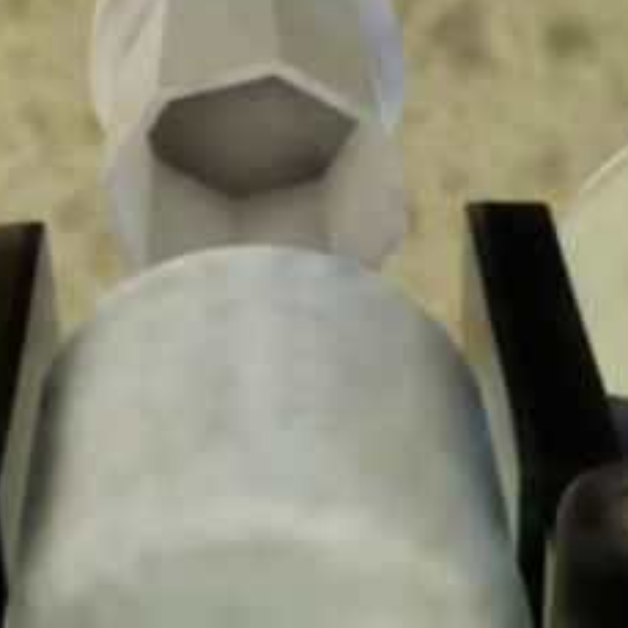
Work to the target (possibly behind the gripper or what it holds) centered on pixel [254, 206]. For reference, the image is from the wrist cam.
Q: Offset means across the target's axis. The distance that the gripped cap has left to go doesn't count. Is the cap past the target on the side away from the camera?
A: Yes
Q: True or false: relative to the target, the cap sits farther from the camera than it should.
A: True
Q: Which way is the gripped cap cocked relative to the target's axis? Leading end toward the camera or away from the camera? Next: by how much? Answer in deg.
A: toward, 1°
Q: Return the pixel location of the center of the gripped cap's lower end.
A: [260, 431]
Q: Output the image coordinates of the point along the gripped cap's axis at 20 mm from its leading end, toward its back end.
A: [260, 586]
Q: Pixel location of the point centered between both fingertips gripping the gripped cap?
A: [257, 309]
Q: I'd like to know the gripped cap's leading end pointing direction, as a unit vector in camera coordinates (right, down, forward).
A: [0.02, -0.34, 0.94]
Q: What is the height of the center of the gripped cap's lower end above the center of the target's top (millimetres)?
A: 35.0 mm
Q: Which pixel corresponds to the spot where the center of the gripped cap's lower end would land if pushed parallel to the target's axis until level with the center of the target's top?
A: [253, 243]
